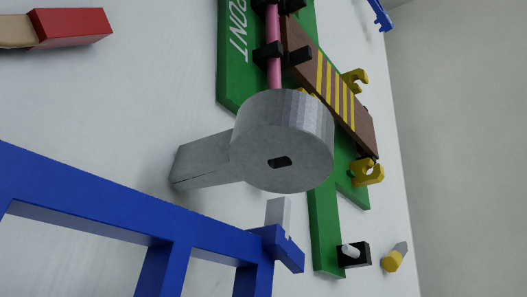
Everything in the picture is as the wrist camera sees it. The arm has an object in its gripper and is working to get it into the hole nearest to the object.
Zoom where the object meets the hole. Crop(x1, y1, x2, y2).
crop(200, 137, 360, 297)
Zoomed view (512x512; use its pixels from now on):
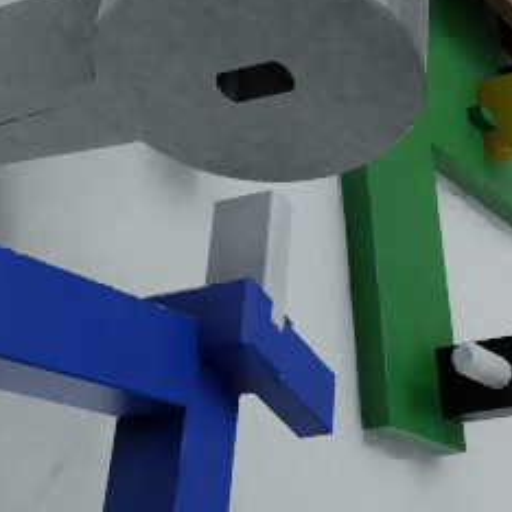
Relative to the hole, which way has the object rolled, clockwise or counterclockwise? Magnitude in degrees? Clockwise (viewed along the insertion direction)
counterclockwise, 2°
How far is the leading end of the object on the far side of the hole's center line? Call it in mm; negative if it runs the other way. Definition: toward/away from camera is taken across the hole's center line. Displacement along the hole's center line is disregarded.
1.5
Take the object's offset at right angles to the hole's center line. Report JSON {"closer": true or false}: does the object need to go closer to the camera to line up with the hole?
{"closer": true}
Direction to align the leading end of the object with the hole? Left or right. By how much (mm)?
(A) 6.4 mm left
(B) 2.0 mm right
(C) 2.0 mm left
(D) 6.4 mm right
C
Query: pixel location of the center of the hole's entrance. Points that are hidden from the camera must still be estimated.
(255, 82)
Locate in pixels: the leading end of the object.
(253, 206)
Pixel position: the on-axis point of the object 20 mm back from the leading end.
(240, 341)
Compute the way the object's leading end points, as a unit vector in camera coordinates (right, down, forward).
[0.11, -0.76, 0.64]
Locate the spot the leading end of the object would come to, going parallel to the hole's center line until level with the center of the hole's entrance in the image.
(268, 90)
